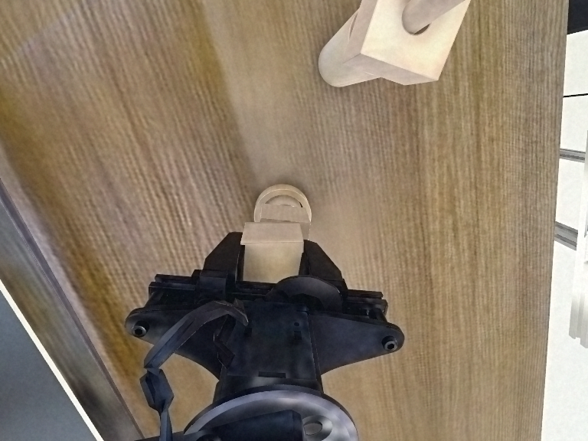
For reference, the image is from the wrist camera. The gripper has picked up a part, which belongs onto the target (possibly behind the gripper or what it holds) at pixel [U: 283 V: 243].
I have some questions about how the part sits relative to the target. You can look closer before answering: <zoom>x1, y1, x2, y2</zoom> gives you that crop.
<zoom>200, 190, 330, 320</zoom>
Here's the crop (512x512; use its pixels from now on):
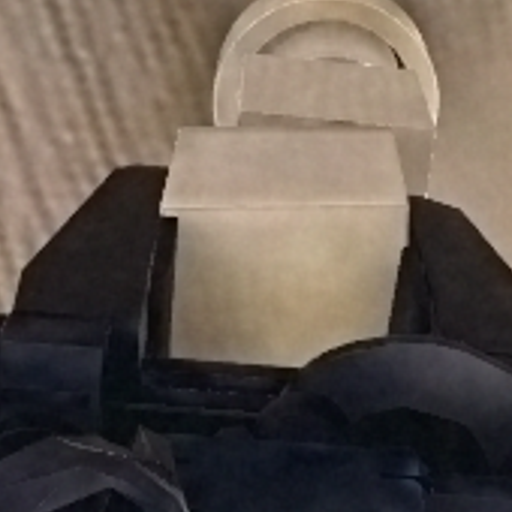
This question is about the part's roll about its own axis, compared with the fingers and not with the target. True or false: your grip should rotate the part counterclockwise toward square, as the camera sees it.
False
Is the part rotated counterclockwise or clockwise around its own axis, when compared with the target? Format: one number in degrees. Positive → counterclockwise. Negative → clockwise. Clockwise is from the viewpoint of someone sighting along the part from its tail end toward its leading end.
6
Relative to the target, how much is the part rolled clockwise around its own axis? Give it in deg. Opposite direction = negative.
-6
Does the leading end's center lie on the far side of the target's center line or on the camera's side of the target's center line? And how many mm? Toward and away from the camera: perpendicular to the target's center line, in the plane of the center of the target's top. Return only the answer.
0.4 mm to the camera's side
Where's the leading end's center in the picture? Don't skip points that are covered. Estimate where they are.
(287, 217)
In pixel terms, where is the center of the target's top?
(327, 210)
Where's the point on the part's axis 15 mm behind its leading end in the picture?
(286, 261)
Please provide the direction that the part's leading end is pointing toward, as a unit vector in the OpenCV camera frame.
[-0.06, -0.33, 0.94]
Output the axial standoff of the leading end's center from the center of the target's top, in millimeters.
2.3
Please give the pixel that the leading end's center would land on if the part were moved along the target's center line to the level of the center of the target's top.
(287, 210)
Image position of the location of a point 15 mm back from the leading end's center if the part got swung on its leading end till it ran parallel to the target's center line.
(288, 262)
